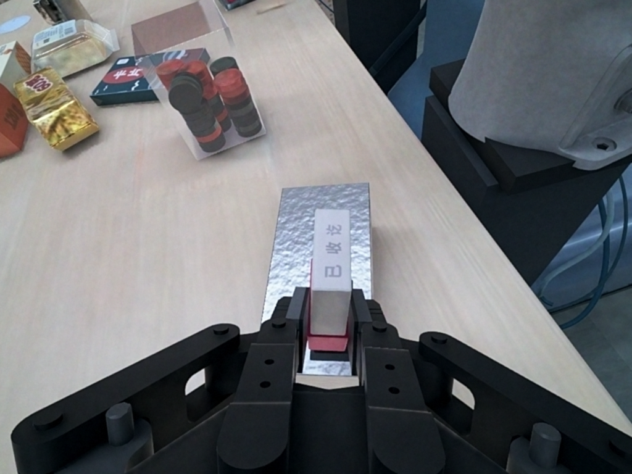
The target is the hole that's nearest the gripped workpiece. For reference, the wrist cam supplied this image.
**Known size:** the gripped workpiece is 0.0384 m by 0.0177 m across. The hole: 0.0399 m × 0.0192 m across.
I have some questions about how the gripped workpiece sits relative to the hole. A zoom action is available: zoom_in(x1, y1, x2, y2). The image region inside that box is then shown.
zoom_in(210, 180, 450, 420)
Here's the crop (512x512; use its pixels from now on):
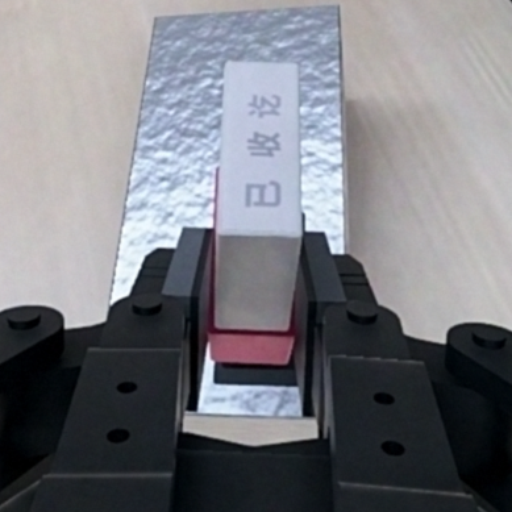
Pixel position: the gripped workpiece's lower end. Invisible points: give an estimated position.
[250, 281]
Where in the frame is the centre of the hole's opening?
[261, 293]
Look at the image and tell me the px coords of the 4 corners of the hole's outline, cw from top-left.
[231, 225], [298, 224], [296, 370], [221, 368]
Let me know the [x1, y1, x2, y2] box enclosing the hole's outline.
[221, 224, 298, 370]
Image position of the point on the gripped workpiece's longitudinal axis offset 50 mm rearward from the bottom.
[257, 184]
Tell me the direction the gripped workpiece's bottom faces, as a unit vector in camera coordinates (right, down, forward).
[0.00, 0.54, 0.84]
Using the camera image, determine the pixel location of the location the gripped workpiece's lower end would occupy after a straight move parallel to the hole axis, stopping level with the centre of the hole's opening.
[262, 311]
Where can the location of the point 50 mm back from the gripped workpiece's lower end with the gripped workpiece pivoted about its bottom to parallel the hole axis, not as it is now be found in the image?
[211, 180]
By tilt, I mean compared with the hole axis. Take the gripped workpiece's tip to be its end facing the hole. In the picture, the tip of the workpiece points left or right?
left
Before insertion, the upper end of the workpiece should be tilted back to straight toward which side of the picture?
Left
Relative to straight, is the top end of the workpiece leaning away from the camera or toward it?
It leans 4.4 degrees toward the camera.
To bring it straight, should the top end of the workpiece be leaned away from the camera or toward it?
Lean it 4.4 degrees away from the camera.
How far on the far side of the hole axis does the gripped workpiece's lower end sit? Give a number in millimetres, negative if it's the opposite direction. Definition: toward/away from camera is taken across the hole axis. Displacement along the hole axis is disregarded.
-5
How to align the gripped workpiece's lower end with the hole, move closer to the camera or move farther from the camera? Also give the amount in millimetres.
farther, 5 mm
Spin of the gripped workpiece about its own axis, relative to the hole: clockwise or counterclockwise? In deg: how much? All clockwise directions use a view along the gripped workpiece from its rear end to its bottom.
counterclockwise, 1.5°
